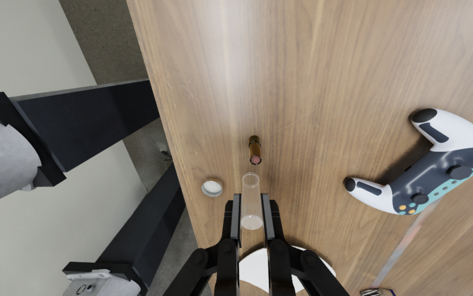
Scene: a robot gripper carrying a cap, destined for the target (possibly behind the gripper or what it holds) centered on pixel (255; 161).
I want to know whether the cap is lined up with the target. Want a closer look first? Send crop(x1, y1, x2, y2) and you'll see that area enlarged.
crop(200, 130, 300, 230)
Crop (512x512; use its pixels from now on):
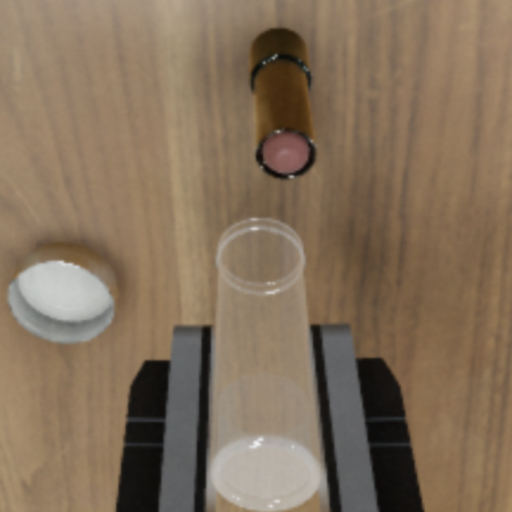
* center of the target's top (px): (286, 161)
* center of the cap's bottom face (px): (260, 251)
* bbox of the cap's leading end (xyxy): [217, 217, 303, 284]
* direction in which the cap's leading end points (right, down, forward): [0.06, -0.49, 0.87]
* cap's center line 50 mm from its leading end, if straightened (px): (264, 459)
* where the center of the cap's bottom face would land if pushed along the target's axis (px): (258, 167)
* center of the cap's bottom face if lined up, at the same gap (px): (292, 246)
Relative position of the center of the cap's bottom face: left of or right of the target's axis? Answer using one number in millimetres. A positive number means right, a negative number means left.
-7
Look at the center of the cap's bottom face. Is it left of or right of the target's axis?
left
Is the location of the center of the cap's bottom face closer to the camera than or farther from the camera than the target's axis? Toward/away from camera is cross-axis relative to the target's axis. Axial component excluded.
farther
